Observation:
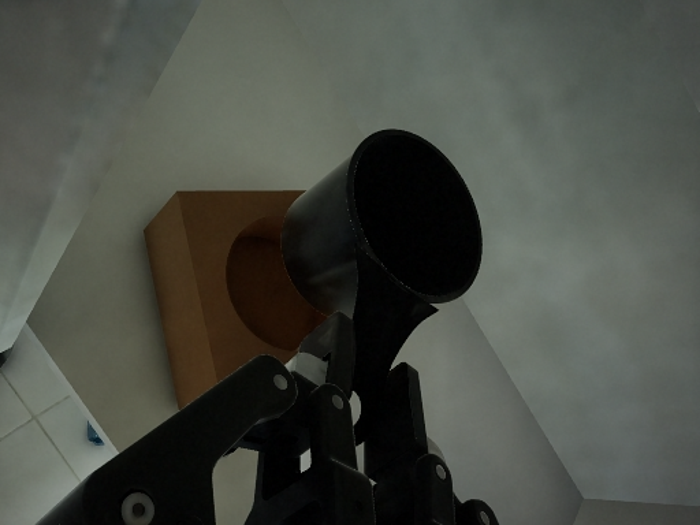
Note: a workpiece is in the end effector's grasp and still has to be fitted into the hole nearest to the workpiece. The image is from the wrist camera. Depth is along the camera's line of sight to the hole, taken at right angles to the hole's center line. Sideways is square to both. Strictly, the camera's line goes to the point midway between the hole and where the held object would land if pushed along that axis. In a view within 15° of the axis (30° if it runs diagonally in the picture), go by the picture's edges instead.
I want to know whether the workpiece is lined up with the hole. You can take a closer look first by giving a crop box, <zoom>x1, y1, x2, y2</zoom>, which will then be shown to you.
<zoom>200, 140, 570, 510</zoom>
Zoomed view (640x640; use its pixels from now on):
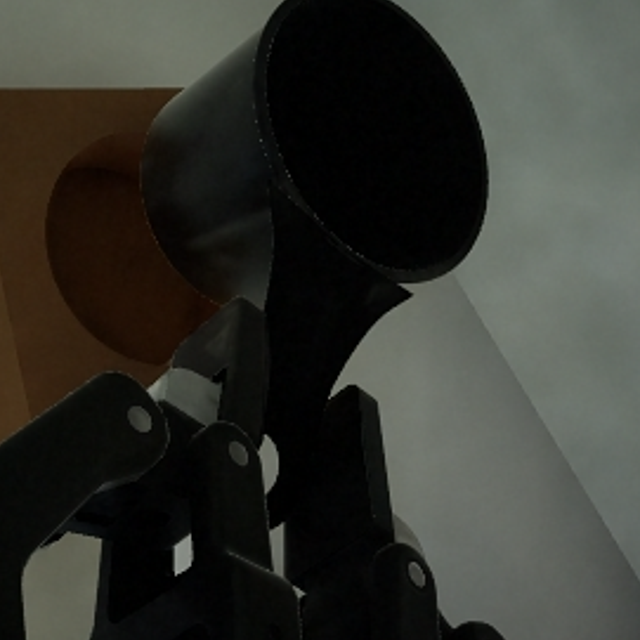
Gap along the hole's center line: 25.4 mm
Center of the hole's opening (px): [159, 244]

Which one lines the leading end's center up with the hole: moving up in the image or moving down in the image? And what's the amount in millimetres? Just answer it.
1.0 mm down
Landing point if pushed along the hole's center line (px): [194, 223]
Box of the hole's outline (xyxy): [45, 131, 256, 365]

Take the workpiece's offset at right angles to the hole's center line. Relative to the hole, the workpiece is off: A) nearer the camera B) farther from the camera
B

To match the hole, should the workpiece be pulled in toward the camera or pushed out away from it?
Pulled in
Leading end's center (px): [240, 199]
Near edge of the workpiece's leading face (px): [153, 243]
